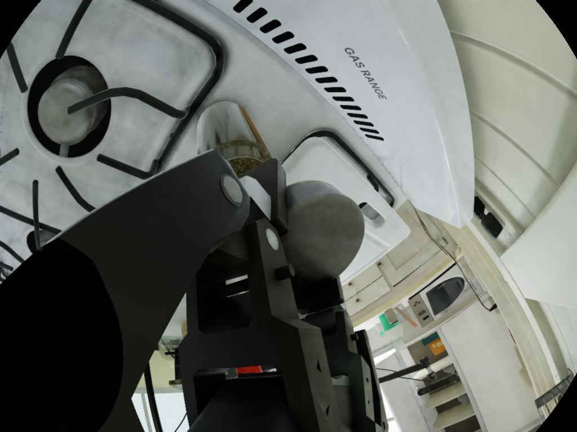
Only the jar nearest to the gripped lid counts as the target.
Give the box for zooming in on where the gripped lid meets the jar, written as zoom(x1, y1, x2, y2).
zoom(130, 70, 390, 330)
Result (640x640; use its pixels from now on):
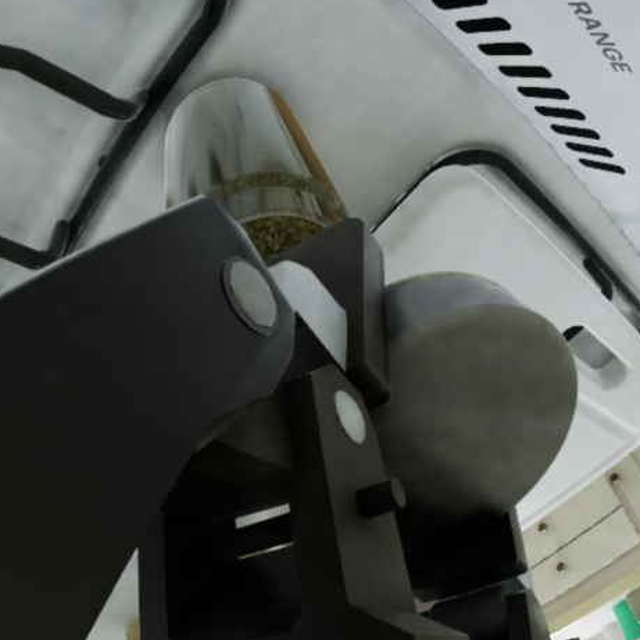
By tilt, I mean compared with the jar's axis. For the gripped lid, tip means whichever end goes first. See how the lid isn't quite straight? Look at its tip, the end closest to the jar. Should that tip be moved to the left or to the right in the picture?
Right
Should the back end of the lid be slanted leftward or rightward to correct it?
It should be slanted leftward.
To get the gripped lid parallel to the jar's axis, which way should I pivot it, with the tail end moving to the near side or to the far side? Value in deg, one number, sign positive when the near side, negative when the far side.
-14.8
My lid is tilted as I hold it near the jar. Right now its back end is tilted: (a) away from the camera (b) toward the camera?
b
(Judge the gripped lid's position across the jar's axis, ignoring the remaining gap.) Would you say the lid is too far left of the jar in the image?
No
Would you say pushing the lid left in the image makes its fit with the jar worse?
No
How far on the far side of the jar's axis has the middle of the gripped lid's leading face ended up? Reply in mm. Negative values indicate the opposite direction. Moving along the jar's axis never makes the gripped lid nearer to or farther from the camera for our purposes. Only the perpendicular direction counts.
0
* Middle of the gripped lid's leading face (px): [422, 400]
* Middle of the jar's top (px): [272, 290]
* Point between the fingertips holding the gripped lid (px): [389, 349]
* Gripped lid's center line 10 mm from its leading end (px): [451, 434]
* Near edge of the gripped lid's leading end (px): [380, 286]
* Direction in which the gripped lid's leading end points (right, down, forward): [-0.40, -0.46, 0.79]
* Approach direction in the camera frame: [-0.33, -0.70, 0.64]
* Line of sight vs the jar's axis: 39.6 degrees
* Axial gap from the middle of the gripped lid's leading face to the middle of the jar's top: 41 mm
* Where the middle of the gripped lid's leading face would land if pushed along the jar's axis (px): [352, 258]
